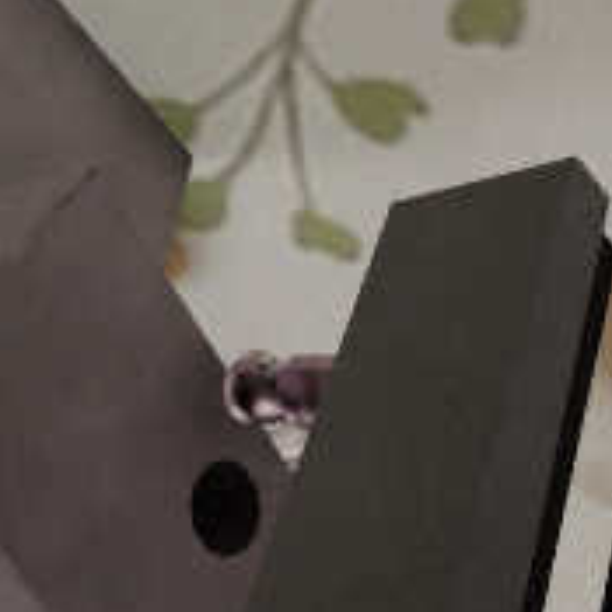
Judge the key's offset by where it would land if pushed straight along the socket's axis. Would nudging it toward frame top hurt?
Yes

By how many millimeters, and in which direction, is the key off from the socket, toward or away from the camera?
2.1 mm away from the camera

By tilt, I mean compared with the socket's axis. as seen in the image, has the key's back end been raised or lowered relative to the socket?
it's been lowered.

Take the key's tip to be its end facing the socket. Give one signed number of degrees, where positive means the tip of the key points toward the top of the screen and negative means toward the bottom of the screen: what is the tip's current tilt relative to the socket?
4
